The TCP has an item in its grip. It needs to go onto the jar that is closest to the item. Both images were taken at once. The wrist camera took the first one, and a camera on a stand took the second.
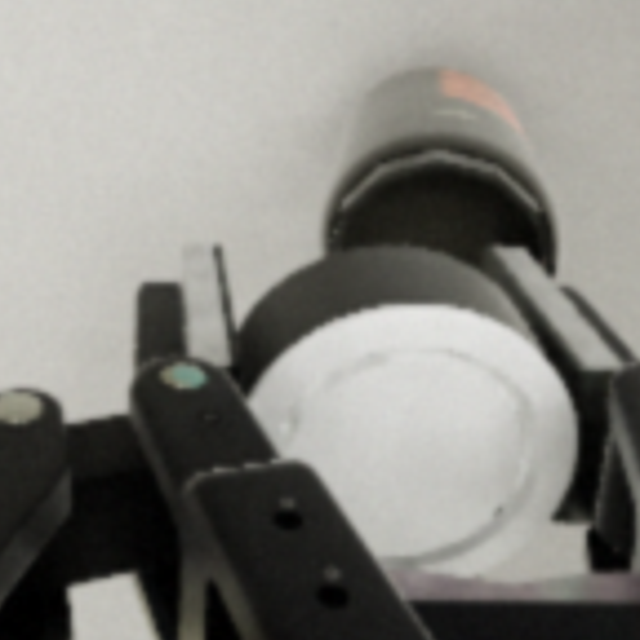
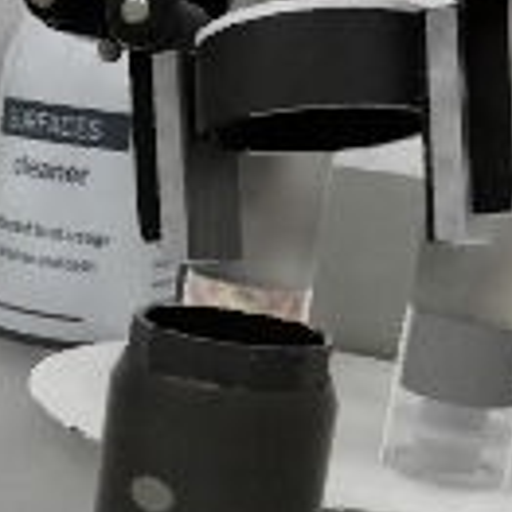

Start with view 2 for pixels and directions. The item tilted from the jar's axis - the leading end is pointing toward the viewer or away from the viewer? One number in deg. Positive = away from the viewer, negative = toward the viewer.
-12
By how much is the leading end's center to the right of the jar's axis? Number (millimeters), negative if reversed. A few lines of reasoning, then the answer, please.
Leading end at [320, 131], jar at [233, 325]
Gap along the axis ≈ 35.0 mm
Pushed straight on, it lands at [289, 331]
Its miss has a component of 56.3 px to the right
Scale that way ≈ 5.73 px/mm
Offset = 56.3 / 5.73 = 9.8 mm
So: 9.8
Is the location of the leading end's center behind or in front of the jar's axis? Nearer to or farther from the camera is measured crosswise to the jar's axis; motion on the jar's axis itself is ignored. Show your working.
View 2: leading end at [320, 131], jar at [233, 325]
View 1: leading end at [375, 381], jar at [439, 265]
Let g be the gap along the axis, d the offset away from view 2's camera, and s the offset to the right in view 2
s ≈ 9.8 mm
In view 2 it looks 34.7 mm out along the axis: 0.98 g + 0.18 d = 34.7
In view 1 it looks 15.2 mm out along the axis: 0.33 g + 0.92 d + 0.2 s = 15.2
Solving: g = 35.1 mm, d = 1.8 mm
So: Behind
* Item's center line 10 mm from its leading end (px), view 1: [392, 426]
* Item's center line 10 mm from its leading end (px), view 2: [318, 72]
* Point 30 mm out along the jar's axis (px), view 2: [258, 153]
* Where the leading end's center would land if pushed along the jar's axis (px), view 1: [382, 289]
